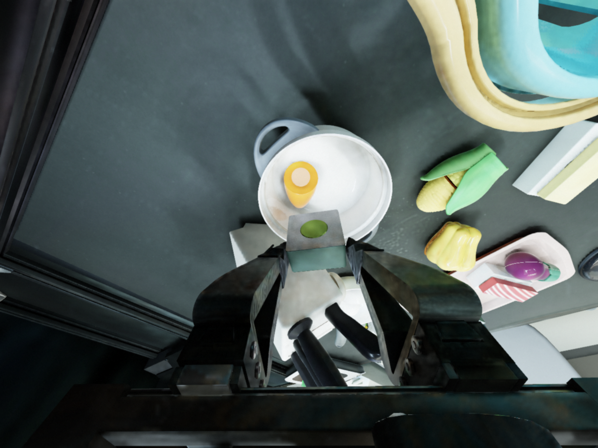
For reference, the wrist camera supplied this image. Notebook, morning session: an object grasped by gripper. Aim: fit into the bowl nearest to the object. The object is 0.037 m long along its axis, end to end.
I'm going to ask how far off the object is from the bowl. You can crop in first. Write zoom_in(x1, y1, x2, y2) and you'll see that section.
zoom_in(180, 80, 430, 330)
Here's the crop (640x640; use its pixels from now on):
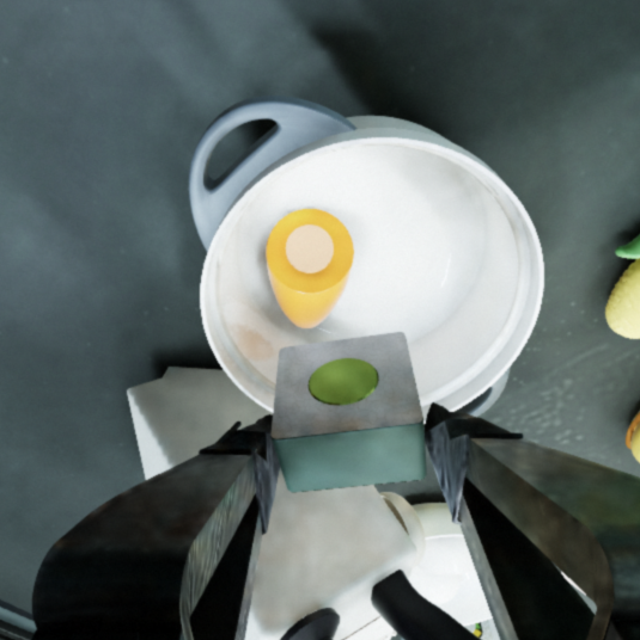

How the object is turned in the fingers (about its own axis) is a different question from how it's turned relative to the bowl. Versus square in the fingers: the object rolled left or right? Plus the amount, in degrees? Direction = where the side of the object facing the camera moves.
8° left

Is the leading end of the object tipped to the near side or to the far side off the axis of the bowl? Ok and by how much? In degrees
1° to the near side

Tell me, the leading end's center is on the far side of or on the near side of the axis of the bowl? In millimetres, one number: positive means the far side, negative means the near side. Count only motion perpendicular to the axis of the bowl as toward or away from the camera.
-1.5

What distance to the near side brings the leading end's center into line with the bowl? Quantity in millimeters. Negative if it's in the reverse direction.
-1.5
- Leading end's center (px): (345, 366)
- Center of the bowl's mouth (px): (369, 314)
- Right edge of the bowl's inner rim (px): (539, 294)
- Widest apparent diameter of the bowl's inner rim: 335 px
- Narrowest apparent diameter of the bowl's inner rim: 285 px
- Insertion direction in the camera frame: [0.01, -0.62, 0.79]
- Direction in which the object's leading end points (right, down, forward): [0.02, -0.63, 0.78]
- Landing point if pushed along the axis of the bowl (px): (341, 314)
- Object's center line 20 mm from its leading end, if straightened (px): (348, 411)
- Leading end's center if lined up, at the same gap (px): (377, 367)
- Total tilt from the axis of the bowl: 1°
